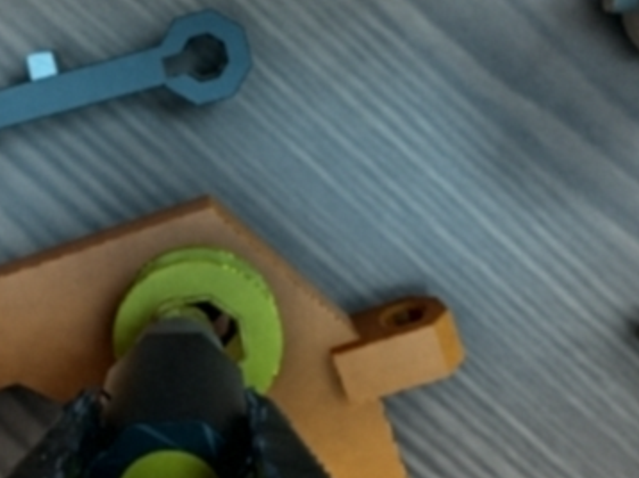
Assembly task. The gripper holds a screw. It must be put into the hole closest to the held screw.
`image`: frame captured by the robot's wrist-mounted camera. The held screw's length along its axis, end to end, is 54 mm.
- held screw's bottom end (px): [179, 324]
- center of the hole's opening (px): [197, 343]
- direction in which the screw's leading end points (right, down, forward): [0.04, -0.15, 0.99]
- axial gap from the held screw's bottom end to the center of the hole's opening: 4.1 mm
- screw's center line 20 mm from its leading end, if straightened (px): [175, 371]
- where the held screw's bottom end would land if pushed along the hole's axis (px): [180, 316]
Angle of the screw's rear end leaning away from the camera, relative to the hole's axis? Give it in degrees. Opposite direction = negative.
0
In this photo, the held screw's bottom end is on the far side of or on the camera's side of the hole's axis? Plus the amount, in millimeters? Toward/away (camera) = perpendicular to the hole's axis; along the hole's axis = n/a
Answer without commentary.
5.5 mm to the camera's side
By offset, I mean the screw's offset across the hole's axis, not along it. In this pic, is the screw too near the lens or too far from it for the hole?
Too near
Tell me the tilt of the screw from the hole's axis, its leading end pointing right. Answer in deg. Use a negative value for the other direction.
-1
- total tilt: 1°
